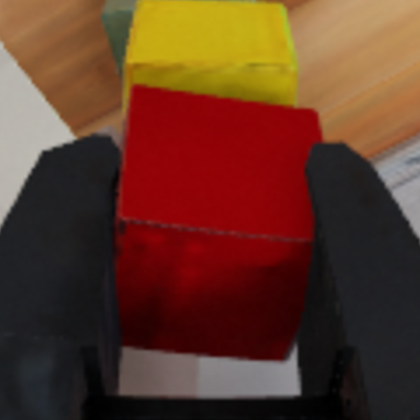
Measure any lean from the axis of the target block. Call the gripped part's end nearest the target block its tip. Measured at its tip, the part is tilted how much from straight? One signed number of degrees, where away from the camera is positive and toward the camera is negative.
-8°
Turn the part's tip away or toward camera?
away
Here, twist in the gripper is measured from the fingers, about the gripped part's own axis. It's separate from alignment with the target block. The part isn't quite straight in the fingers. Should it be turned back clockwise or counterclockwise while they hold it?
It should be turned back counterclockwise, 10 degrees.
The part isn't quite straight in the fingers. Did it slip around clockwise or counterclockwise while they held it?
It slipped around clockwise, 10 degrees.
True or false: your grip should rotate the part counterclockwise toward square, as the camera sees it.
True
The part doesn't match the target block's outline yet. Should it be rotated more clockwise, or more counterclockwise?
It should be rotated more counterclockwise.
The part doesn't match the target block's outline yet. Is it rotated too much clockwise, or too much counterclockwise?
It's rotated too much clockwise.
